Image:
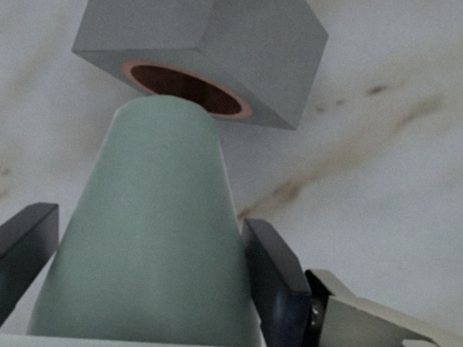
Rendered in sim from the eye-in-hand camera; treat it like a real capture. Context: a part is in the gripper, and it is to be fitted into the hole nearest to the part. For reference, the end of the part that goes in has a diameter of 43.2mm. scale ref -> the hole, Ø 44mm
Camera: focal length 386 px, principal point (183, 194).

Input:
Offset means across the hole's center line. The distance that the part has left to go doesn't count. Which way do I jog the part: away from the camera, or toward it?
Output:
away

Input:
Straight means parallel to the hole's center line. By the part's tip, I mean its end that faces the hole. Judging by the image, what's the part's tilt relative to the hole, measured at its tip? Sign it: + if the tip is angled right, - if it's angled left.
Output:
-13°

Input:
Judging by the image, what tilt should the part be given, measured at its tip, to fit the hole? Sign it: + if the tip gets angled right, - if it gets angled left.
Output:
13°

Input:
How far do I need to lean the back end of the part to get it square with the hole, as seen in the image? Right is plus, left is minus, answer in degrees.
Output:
-13°

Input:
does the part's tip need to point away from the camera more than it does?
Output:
no

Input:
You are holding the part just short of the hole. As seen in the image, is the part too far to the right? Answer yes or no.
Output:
No

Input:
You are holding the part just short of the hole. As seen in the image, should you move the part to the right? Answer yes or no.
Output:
Yes

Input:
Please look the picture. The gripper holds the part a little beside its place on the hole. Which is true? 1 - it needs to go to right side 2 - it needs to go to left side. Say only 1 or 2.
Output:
1
